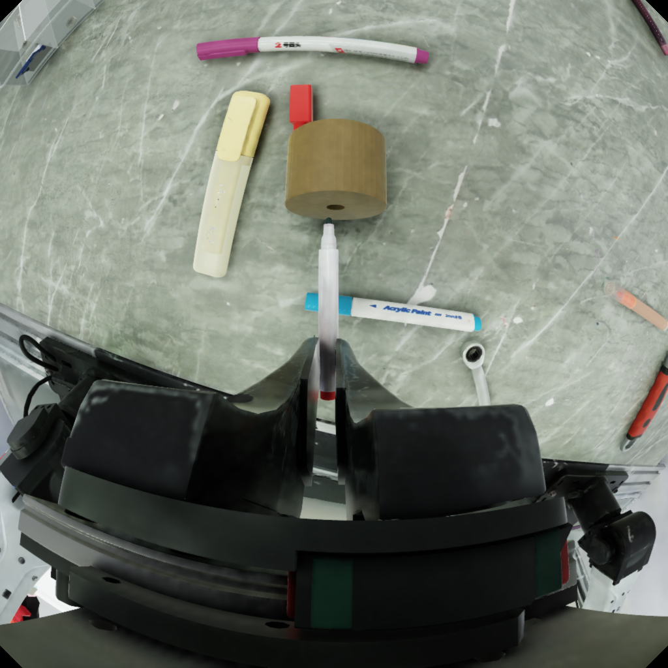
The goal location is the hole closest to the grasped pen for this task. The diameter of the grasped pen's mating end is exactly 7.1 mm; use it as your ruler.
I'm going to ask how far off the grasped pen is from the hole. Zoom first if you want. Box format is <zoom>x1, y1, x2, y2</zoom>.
<zoom>280, 180, 390, 290</zoom>
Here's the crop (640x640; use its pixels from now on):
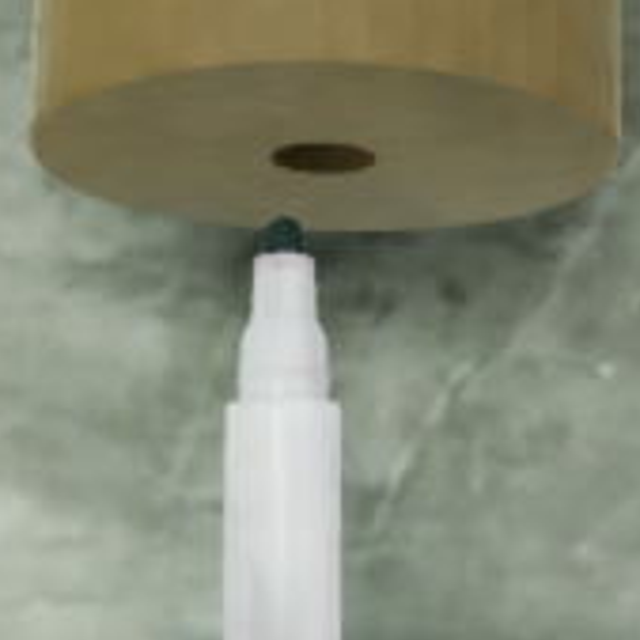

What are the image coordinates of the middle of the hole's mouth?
(323, 158)

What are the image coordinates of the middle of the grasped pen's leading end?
(284, 217)

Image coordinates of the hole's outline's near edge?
(324, 142)

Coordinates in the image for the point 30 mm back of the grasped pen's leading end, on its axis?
(282, 582)

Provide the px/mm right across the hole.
12.1

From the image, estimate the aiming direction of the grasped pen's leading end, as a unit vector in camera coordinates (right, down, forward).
[0.00, -0.99, -0.12]

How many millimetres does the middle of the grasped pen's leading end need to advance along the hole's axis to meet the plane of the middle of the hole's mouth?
6 mm

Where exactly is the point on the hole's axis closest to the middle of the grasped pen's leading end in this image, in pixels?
(321, 225)

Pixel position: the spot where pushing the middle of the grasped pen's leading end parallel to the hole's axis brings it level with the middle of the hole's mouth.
(286, 150)

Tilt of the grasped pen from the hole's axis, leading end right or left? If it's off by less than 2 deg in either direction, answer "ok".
ok

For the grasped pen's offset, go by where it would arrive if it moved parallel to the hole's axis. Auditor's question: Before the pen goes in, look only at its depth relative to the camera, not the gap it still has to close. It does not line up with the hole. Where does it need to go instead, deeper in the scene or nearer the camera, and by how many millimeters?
Deeper in the scene, 2 mm

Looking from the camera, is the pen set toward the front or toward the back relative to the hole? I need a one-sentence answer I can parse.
It is set toward the front.
